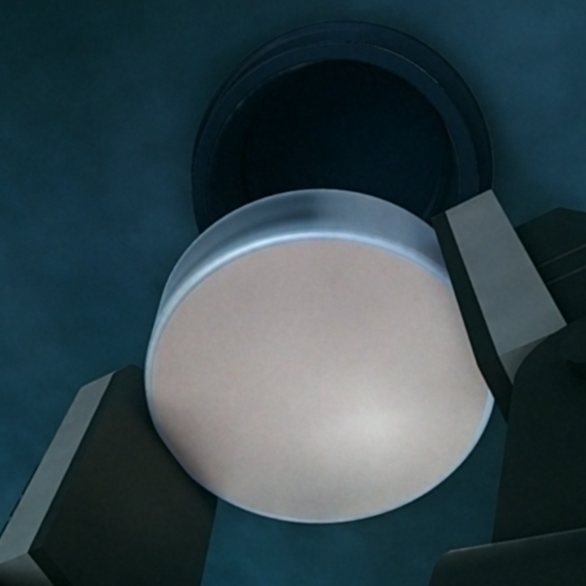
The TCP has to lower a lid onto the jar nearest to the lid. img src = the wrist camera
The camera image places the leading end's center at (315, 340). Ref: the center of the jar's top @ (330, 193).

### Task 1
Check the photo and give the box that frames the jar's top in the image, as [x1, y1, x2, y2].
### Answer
[191, 42, 477, 329]
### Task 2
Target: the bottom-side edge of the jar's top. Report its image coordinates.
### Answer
(324, 330)
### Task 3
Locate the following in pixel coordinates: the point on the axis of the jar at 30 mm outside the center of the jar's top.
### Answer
(303, 240)
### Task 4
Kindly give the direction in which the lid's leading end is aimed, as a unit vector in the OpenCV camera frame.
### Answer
[0.07, -0.53, 0.84]
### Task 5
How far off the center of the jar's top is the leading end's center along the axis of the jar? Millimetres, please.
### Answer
Unclear from nearly end-on: roughly 0 to 9 mm. A side view would settle it.
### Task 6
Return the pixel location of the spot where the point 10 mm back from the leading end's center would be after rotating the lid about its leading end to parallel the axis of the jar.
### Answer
(307, 366)
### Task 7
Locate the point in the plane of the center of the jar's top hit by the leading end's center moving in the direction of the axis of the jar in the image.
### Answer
(320, 324)
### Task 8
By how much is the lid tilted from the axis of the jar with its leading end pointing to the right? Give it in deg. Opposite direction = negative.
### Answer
-7
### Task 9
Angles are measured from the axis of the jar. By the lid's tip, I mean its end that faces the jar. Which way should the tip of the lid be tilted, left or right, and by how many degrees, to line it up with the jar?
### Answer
Right, 7 degrees
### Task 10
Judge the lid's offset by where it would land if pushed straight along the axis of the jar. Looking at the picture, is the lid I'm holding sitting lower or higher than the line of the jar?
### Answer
lower
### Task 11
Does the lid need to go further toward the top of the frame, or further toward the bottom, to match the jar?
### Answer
Further toward the top
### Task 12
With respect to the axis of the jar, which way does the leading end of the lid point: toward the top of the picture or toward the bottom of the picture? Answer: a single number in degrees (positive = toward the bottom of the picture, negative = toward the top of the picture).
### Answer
-12
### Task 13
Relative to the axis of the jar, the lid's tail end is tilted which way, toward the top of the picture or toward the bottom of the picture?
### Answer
down
